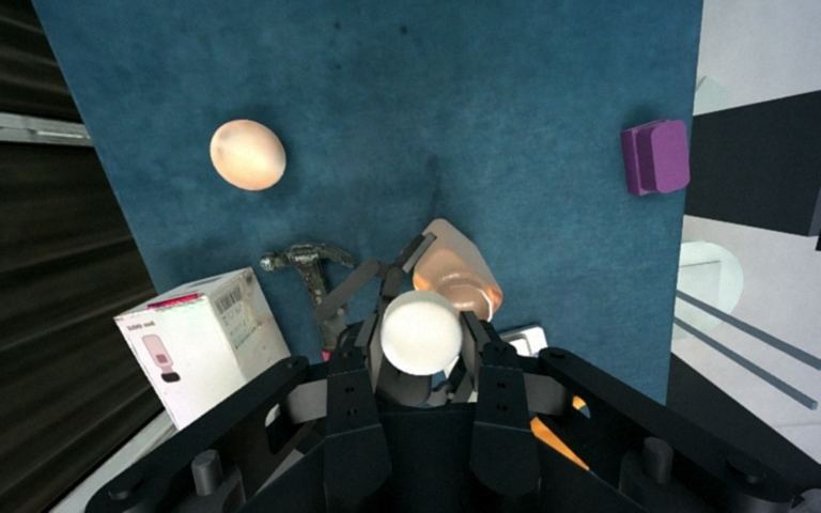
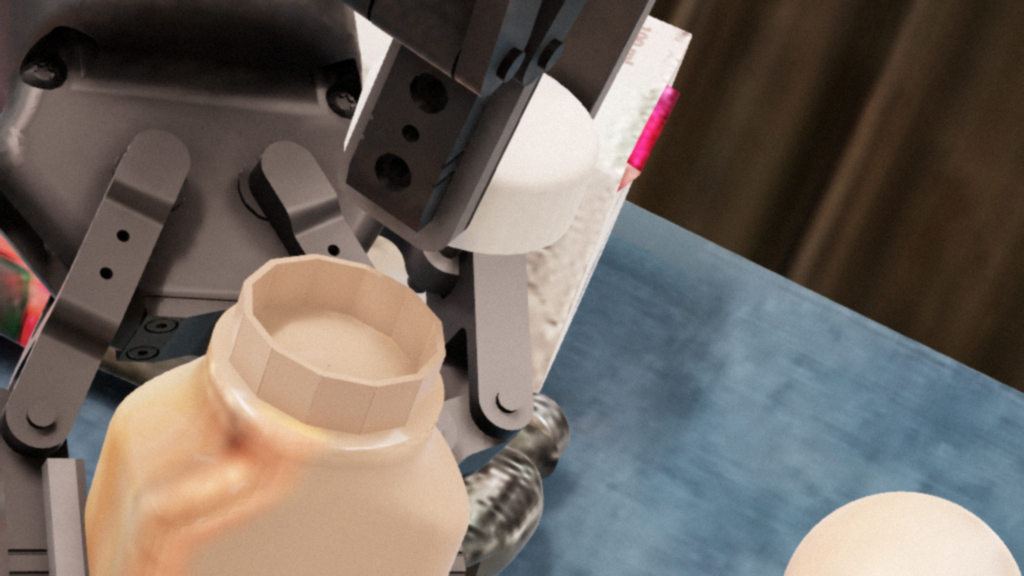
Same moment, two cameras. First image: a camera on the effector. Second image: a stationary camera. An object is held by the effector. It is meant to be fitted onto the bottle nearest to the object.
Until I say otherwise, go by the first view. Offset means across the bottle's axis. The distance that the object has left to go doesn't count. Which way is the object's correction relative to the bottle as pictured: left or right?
Right

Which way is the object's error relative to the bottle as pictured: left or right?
Left

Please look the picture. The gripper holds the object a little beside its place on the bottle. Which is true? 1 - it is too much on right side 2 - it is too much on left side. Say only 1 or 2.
2

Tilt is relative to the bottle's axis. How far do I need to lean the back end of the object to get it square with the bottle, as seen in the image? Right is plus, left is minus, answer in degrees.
-3°

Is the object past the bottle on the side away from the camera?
No

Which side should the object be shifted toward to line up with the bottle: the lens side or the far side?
the far side

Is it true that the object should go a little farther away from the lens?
Yes
